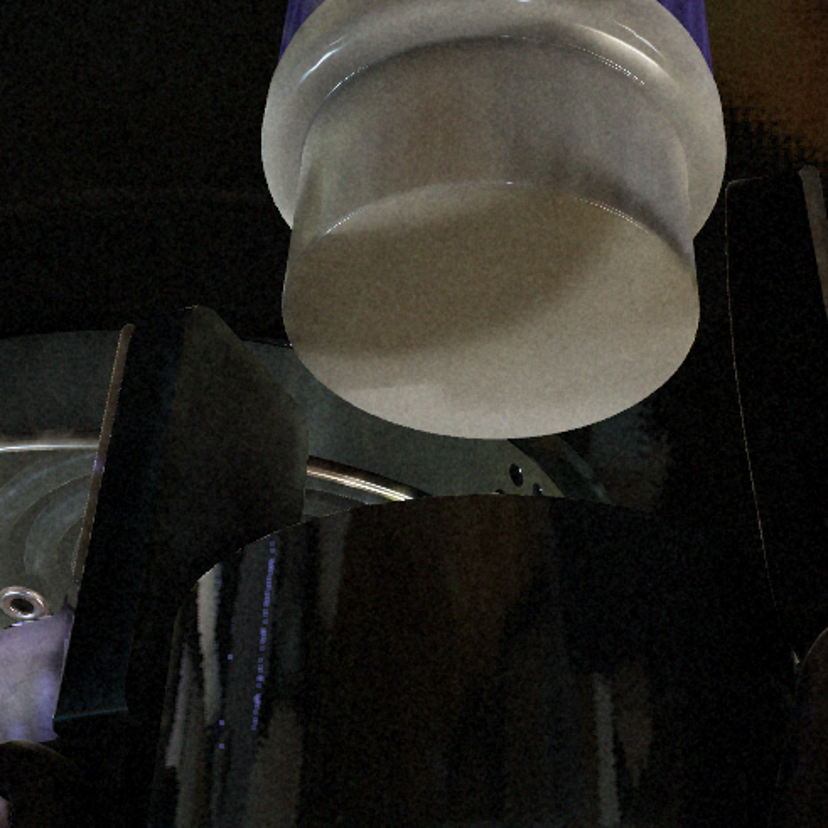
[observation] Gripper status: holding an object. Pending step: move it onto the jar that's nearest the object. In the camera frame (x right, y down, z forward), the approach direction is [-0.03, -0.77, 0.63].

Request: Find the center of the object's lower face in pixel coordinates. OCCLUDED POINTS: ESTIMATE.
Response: x=486, y=647
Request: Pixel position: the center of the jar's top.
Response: x=491, y=326
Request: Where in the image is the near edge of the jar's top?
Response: x=494, y=181
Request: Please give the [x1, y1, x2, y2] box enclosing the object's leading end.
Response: [174, 492, 788, 757]
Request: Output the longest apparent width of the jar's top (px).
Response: 418
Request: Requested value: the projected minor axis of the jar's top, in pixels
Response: 254
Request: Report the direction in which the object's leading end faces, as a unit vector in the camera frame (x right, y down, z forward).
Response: [-0.04, -0.78, 0.62]
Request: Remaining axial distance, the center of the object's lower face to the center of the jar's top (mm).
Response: 35.2 mm
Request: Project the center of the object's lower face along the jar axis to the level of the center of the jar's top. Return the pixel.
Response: x=494, y=280
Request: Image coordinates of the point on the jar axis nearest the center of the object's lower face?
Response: x=484, y=685
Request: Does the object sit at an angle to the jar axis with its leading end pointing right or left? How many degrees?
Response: 1 degree left
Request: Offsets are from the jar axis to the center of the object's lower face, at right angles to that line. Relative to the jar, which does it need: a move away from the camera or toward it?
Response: away
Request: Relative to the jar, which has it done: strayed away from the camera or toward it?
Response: toward
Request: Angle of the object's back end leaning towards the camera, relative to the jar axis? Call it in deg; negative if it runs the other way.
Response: -1
